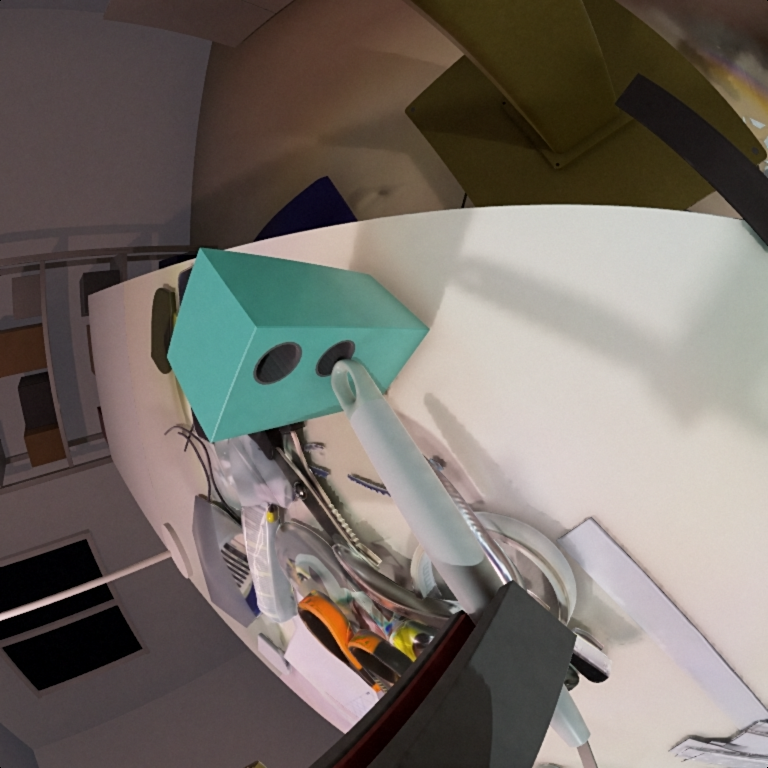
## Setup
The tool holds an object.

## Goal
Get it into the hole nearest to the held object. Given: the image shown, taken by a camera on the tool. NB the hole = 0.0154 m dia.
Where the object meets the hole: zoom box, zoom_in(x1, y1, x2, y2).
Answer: zoom_in(290, 340, 440, 490)
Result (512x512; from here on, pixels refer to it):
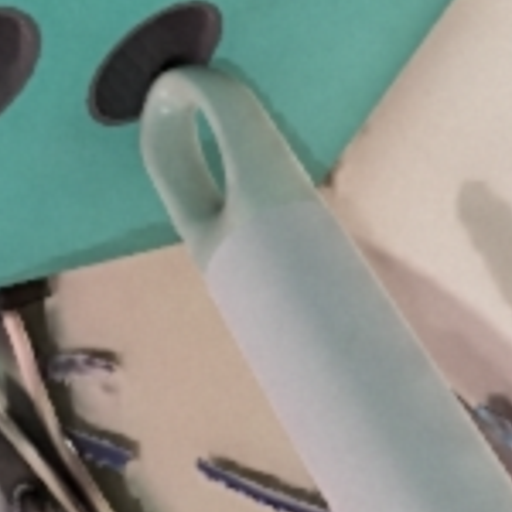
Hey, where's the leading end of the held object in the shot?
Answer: [171, 84]
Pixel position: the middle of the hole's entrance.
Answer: [156, 64]
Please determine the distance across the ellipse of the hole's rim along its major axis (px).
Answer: 149 px
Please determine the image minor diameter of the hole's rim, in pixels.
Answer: 72 px
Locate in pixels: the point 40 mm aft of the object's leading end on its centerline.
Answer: [349, 381]
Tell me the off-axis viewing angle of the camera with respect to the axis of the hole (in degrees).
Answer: 60.9°
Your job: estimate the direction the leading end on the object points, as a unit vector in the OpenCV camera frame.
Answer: [-0.45, -0.66, 0.60]
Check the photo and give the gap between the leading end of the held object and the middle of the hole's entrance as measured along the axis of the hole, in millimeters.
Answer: 2 mm
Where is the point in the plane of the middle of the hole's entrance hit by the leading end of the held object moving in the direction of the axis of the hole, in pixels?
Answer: [160, 72]
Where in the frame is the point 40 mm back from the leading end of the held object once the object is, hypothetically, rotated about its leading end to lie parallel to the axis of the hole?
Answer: [425, 372]
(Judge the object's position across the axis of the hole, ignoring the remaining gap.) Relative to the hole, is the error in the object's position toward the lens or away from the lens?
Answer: Away from the lens
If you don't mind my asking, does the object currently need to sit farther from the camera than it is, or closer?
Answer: closer
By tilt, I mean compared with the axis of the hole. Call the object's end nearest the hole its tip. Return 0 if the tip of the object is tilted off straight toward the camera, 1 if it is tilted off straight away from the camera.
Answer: 1
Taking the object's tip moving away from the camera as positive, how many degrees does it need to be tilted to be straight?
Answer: -15.4°
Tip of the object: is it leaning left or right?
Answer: Right.
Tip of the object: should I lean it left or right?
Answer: Left.
